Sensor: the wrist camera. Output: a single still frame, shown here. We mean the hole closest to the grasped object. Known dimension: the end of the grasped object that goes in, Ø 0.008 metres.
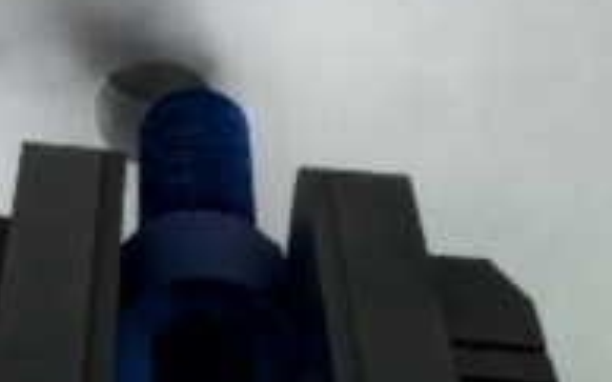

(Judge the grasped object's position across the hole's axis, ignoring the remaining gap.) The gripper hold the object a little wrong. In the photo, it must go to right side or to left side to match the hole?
Left side
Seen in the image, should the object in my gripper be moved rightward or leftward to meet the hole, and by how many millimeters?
Leftward, 2.8 mm
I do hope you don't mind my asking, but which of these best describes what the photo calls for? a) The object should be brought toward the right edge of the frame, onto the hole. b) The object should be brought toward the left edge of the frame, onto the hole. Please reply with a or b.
b
